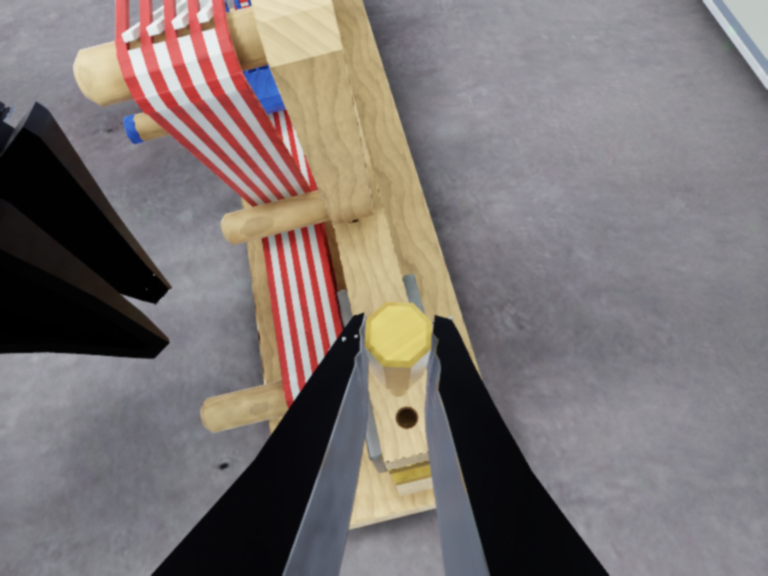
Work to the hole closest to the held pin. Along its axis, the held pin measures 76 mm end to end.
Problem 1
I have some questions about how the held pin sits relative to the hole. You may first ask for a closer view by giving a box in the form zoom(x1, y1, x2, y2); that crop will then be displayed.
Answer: zoom(320, 330, 460, 470)
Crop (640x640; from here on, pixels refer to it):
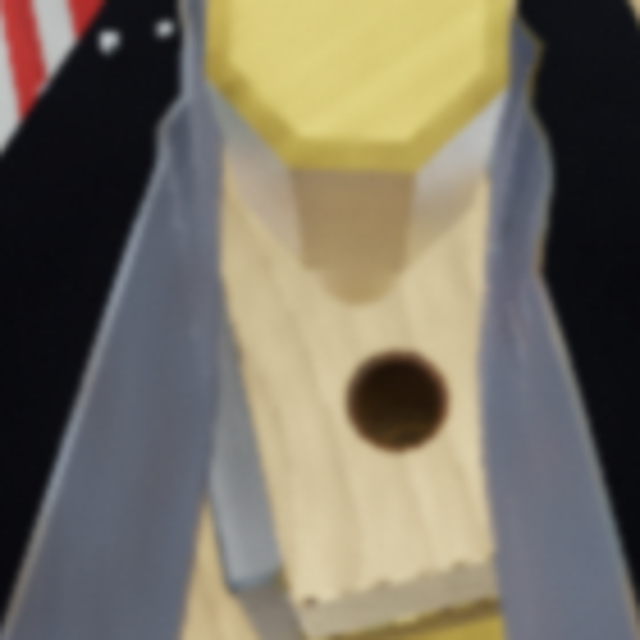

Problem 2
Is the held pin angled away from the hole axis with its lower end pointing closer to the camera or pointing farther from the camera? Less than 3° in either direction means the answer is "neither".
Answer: farther

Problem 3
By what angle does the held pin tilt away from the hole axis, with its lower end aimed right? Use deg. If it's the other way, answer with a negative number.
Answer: -2

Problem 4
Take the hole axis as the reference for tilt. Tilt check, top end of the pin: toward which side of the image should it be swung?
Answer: Left

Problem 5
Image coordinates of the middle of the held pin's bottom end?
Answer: [358, 260]

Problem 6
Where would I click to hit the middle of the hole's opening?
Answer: [397, 399]

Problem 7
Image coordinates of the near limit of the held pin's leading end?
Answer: [370, 306]

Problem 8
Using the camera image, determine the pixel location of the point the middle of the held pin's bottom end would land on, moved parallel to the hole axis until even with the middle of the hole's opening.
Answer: [397, 403]
